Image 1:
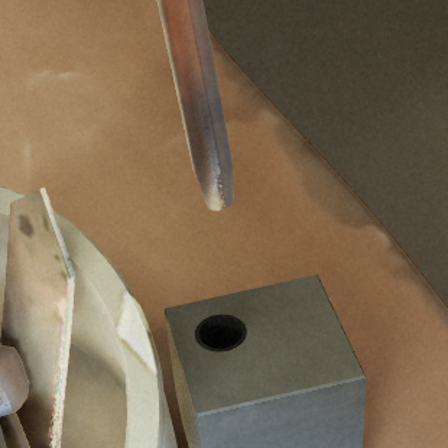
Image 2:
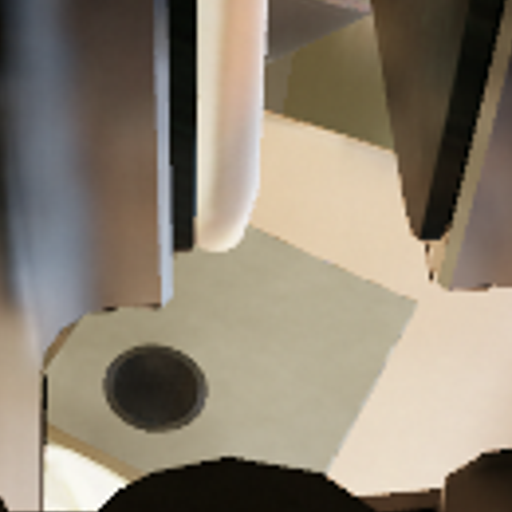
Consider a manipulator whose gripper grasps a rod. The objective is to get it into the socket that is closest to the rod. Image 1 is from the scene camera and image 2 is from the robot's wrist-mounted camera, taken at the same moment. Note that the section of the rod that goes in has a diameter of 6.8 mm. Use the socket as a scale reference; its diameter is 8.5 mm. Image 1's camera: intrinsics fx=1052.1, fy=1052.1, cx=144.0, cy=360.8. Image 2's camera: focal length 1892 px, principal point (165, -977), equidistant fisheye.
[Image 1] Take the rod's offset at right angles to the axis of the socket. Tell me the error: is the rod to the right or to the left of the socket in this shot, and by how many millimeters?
To the right, 1.9 millimeters

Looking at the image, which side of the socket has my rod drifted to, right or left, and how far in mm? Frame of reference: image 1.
Right, 1.9 mm

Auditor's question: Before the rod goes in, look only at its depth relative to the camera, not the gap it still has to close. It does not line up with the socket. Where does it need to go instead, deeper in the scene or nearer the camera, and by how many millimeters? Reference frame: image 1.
Nearer the camera, 0.9 mm

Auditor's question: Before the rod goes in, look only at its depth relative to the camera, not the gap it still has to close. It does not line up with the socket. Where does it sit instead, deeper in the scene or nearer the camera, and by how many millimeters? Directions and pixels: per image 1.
Deeper in the scene, 0.9 mm

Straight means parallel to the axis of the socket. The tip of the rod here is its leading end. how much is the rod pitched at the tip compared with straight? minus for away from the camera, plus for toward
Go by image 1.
+7°

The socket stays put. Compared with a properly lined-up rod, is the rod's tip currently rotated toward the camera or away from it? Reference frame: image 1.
The tip is rotated 7° toward the camera.

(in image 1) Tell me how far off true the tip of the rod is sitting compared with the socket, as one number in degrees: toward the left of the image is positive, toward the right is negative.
-6°
